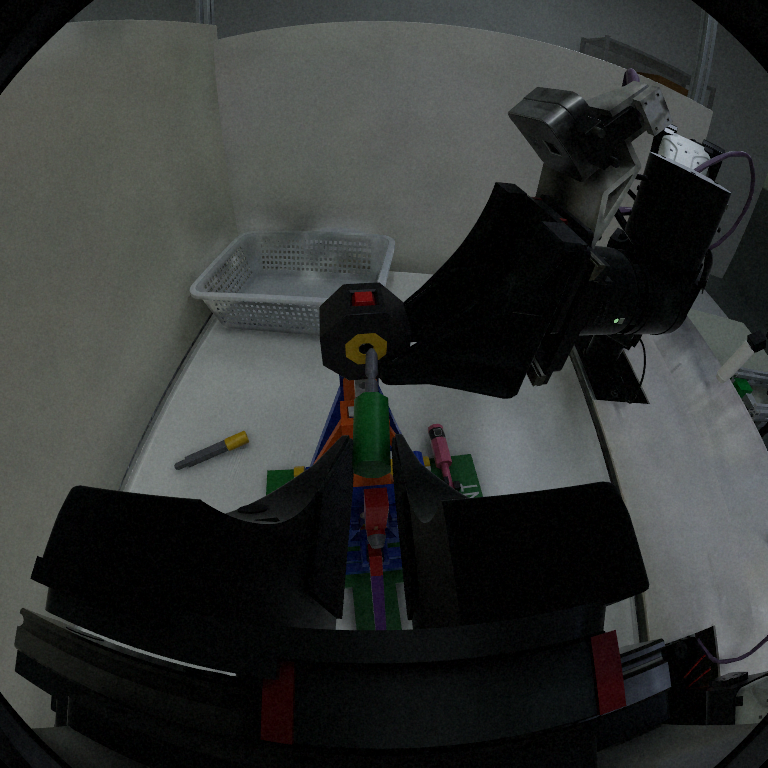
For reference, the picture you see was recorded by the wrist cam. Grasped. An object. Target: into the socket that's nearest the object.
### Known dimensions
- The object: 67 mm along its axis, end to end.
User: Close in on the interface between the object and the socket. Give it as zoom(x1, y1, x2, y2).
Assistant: zoom(320, 310, 430, 420)
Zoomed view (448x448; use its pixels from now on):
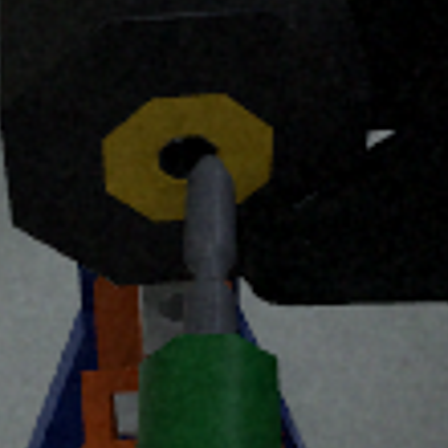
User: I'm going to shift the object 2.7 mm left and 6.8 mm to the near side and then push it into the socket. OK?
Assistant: No. That move goes the wrong way. Swing the object's back end 7 degrees right, pivoting on its leading end. Shift the object 2.7 mm left and 6.8 mm to the far side. Then guide it straight in.
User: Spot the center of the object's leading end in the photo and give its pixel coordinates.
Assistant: x=210, y=161
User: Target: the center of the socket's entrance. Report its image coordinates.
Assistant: x=188, y=159
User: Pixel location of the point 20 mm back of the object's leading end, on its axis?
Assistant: x=210, y=283
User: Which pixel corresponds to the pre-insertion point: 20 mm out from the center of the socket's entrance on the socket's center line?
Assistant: x=205, y=270
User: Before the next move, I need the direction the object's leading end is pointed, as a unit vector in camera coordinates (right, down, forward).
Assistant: [-0.02, -0.76, 0.65]
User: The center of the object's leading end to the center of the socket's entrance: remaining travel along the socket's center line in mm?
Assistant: 8.2 mm
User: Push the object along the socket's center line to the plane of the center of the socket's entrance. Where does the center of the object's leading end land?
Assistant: x=202, y=118
